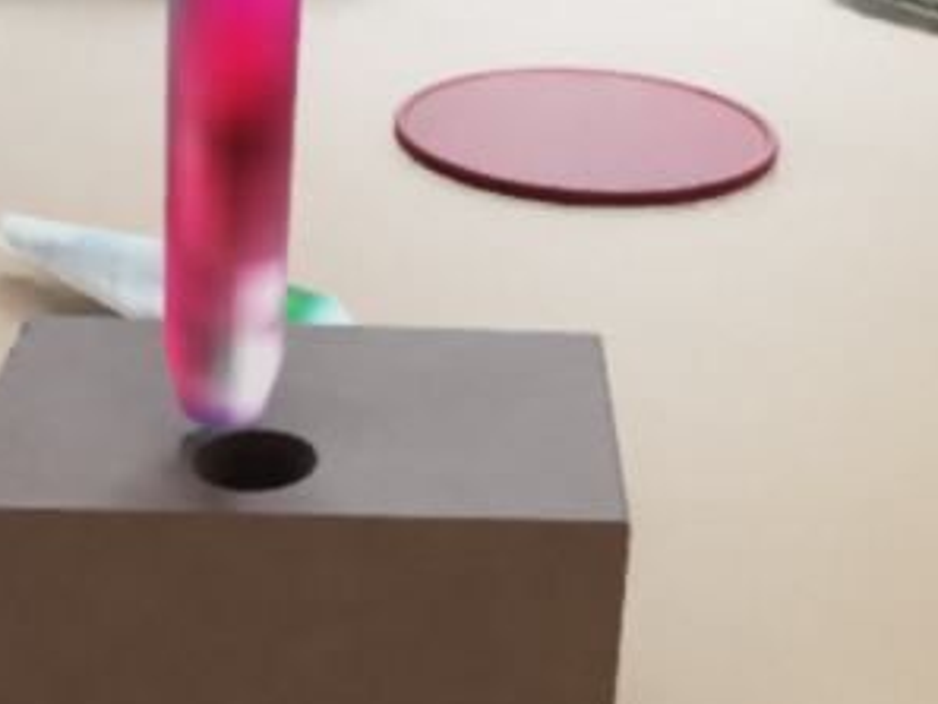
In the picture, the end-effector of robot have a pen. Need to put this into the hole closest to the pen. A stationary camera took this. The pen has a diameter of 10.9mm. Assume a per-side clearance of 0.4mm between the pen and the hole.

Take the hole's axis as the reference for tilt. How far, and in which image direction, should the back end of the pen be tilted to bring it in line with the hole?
5° to the left
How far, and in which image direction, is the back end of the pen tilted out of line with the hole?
5° to the right
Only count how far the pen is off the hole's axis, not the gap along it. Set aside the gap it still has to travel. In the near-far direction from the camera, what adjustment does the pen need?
Move it nearer the camera.
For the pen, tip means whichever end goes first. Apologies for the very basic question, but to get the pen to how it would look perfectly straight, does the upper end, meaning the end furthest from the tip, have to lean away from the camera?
Yes
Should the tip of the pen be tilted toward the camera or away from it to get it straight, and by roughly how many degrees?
Toward the camera, 2°
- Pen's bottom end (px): [222, 406]
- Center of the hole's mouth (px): [255, 459]
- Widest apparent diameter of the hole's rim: 127 px
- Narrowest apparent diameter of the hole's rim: 62 px
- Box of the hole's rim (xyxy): [191, 429, 318, 491]
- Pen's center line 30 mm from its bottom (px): [231, 104]
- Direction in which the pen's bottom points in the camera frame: [-0.15, 0.82, 0.55]
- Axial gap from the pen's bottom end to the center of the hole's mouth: 3 mm
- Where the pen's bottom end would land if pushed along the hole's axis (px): [223, 431]
